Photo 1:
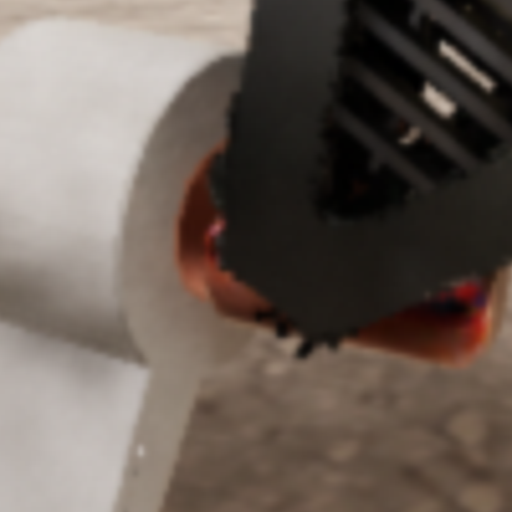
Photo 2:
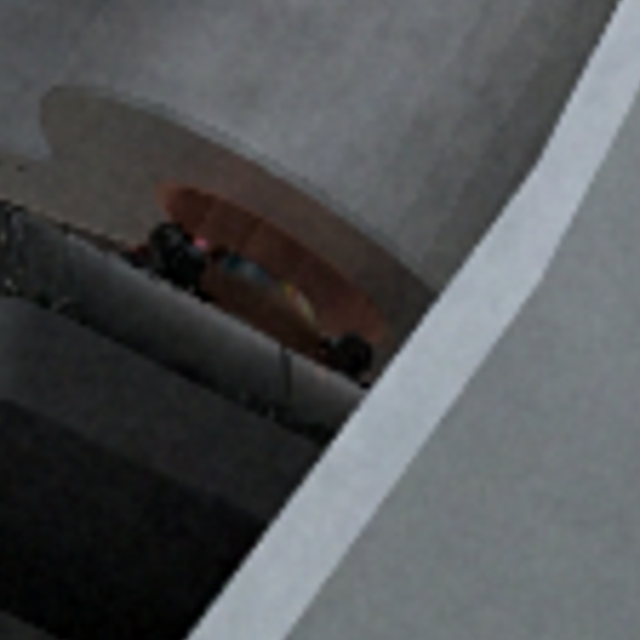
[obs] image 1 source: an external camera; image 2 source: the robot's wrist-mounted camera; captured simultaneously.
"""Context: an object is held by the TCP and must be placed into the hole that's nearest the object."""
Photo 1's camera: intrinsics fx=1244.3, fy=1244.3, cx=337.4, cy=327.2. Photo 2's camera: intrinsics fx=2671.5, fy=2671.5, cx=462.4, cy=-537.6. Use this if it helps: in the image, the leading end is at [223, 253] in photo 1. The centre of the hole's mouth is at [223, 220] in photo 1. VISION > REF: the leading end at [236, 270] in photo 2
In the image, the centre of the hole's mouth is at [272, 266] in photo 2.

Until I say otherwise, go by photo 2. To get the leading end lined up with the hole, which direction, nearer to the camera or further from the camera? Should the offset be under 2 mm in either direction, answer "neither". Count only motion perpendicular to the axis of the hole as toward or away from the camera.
Nearer

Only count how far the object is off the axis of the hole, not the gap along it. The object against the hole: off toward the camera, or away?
away

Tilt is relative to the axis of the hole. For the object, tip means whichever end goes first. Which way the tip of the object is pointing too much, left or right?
It points too much to the left.

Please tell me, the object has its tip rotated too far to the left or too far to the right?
Too far to the left.

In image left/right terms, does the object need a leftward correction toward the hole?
No

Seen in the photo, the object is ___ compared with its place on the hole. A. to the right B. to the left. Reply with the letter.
B

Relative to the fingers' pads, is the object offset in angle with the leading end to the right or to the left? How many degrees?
Hard to tell from this view: probably between 10° left and 25° right. A closer look or another angle would help.

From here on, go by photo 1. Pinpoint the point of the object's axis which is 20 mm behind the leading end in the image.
[385, 285]

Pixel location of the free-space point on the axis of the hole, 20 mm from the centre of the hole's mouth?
[375, 258]

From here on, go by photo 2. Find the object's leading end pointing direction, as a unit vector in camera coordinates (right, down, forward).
[0.38, -0.79, 0.48]

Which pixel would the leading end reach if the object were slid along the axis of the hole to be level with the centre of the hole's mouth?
[243, 260]

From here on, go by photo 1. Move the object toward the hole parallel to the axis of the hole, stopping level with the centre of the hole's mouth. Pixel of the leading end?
[217, 251]
